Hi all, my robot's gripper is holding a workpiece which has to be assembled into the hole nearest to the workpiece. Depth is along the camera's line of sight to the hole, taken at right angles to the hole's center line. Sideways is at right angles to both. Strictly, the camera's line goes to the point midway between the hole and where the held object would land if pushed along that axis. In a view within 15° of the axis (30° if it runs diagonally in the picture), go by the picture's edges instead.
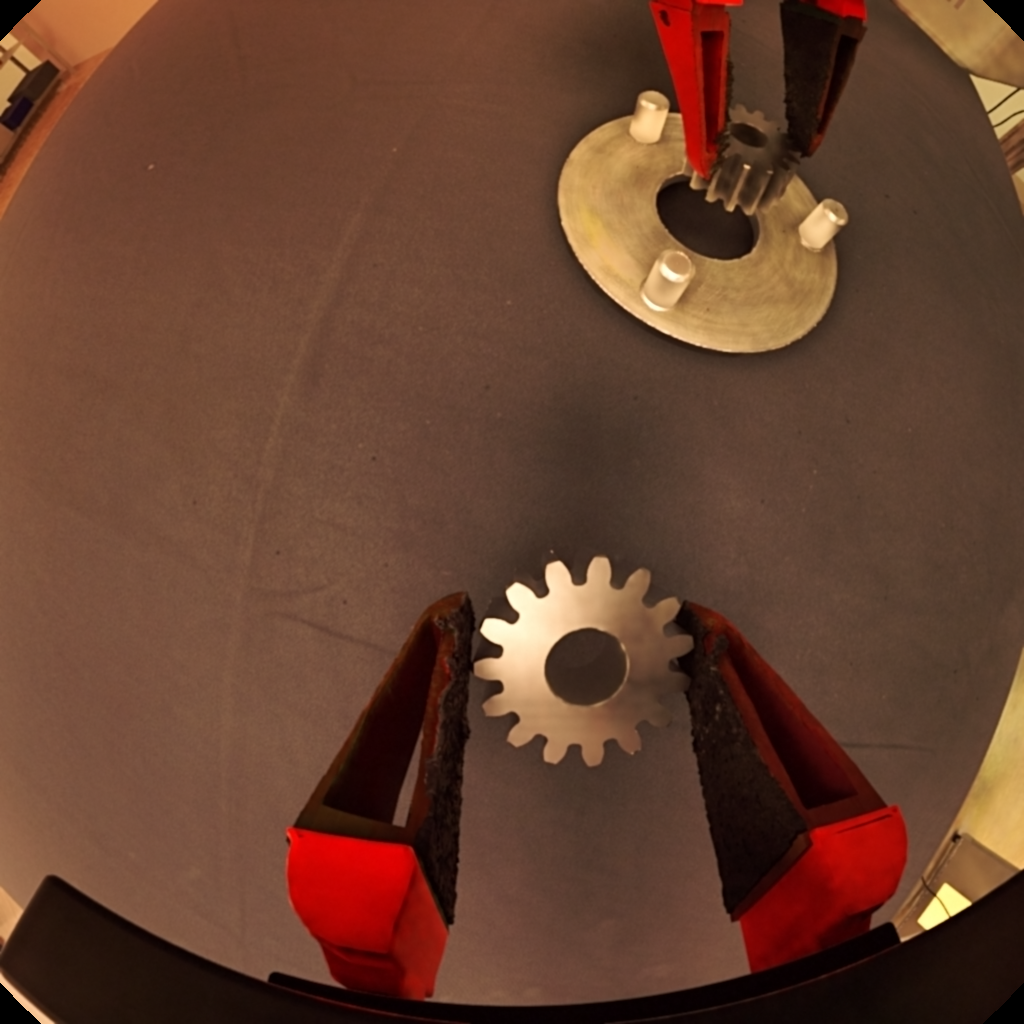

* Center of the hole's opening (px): (709,213)
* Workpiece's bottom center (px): (731,178)
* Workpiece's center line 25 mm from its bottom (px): (748,134)
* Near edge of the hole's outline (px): (688,248)
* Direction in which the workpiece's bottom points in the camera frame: [0.09, 0.11, 0.99]
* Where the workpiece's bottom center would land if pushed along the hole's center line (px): (710,213)
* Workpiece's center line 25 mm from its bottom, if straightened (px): (754,140)
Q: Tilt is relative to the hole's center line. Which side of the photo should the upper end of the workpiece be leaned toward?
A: The right.
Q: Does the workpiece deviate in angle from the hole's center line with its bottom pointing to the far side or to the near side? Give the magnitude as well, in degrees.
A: Near side, 3°
